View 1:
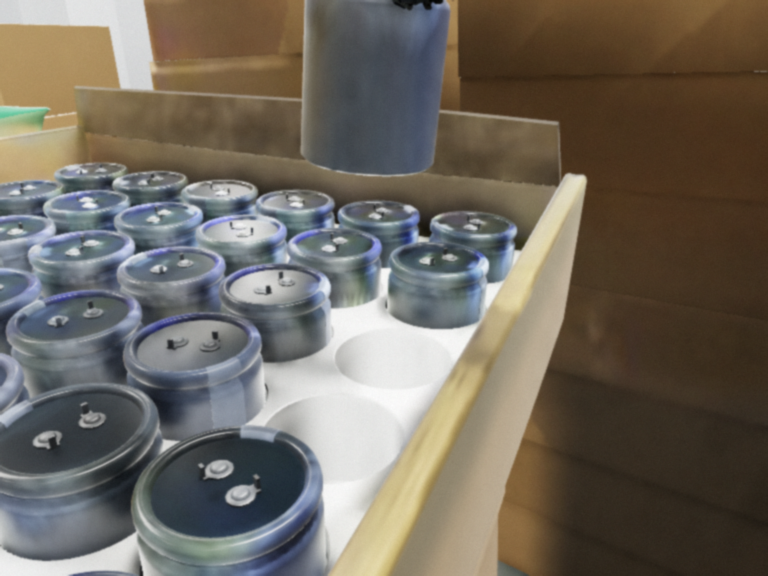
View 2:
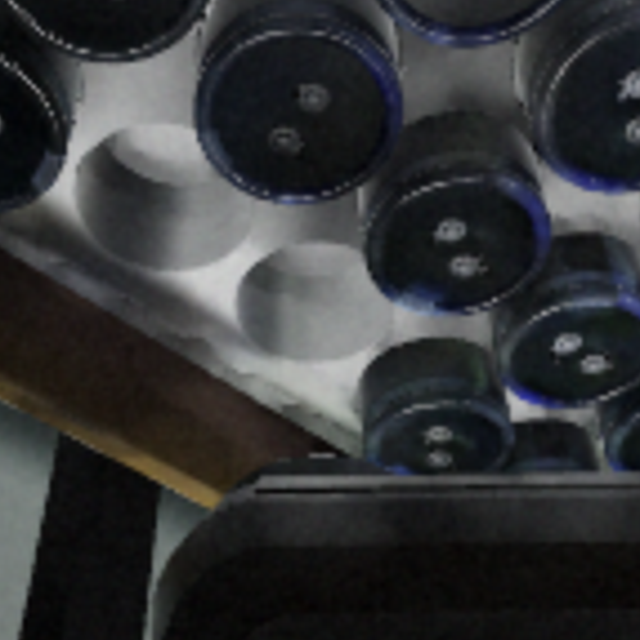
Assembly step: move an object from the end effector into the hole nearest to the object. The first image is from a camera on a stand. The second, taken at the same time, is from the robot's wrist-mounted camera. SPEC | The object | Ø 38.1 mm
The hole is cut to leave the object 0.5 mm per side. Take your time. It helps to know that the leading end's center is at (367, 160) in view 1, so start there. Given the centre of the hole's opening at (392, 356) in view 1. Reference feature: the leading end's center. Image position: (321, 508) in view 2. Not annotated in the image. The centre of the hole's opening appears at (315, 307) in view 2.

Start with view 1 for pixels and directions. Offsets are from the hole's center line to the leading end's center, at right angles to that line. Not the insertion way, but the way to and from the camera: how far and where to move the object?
3.6 mm farther from the camera
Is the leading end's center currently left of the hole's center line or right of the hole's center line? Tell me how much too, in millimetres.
Left, 9.1 mm
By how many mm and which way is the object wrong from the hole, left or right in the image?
9.1 mm left
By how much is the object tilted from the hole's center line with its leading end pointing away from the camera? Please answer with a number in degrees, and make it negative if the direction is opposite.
-0.7
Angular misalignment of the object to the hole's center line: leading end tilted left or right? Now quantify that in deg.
Left, 3.5°
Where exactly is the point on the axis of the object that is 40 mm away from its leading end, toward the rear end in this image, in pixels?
(377, 9)
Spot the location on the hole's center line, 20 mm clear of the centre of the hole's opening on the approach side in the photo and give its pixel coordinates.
(394, 303)
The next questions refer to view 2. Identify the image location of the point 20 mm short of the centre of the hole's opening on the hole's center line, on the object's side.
(317, 366)
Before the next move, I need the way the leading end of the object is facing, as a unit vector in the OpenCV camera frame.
[0.01, -0.80, 0.60]
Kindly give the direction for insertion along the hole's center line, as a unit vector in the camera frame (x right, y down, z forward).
[0.00, -0.76, 0.64]
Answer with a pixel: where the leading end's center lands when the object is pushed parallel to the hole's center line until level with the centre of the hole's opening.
(315, 276)
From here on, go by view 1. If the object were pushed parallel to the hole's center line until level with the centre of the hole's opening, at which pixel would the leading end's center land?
(365, 361)
